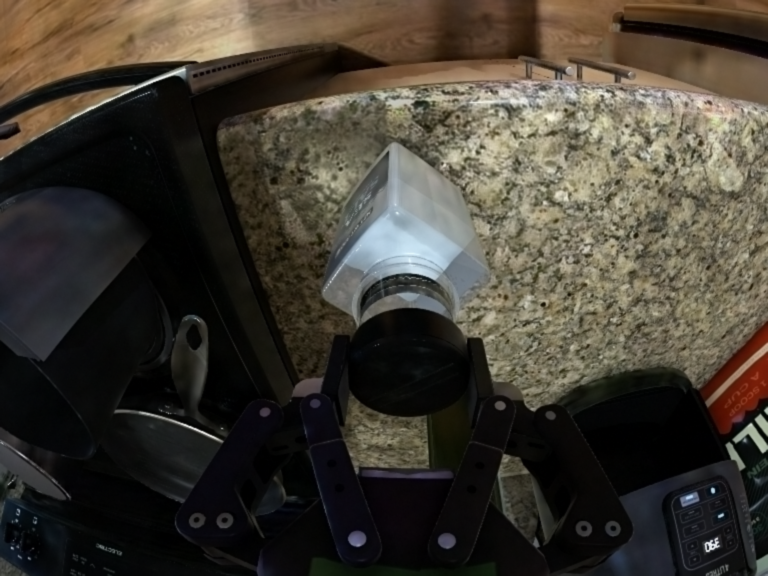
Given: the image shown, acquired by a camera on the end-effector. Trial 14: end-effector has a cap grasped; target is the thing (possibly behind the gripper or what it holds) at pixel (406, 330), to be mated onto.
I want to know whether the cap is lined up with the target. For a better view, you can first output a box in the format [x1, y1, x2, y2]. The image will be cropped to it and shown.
[310, 230, 510, 430]
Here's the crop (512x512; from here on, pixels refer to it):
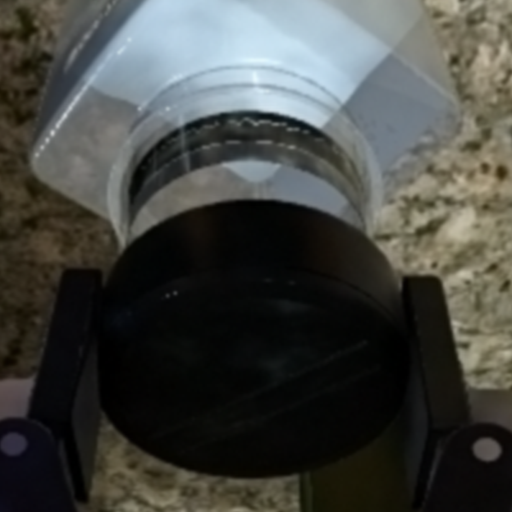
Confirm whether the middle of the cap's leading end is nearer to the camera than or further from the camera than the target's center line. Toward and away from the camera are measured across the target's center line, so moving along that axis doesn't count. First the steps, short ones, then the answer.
Leading end at [252, 311], target at [247, 257]
Gap along the axis ≈ 11.2 mm
Pushed straight on, it lands at [250, 269]
Its miss has a component of 12.2 px further from the camera
Scale that way ≈ 3.84 px/mm
Offset = 12.2 / 3.84 = 3.2 mm
Final answer: further
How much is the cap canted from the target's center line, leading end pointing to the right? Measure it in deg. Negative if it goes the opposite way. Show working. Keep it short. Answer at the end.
Leading end at [252, 311]
10 mm back along its center line: [252, 351]
If it were straight, that would be at [253, 351]
The difference has a component of 0.9 px to the left
At about 5.68 px/mm, that's 0.9 / 5.68 = 0.2 mm
Its rear end leans asin(0.2 / 10) = 1° that way, so its leading end points to the right
Final answer: +1
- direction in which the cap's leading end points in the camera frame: [0.04, -0.60, 0.80]
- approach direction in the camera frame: [0.02, -0.59, 0.80]
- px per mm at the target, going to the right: 5.3
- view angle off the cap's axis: 46 degrees
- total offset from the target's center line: 3.2 mm
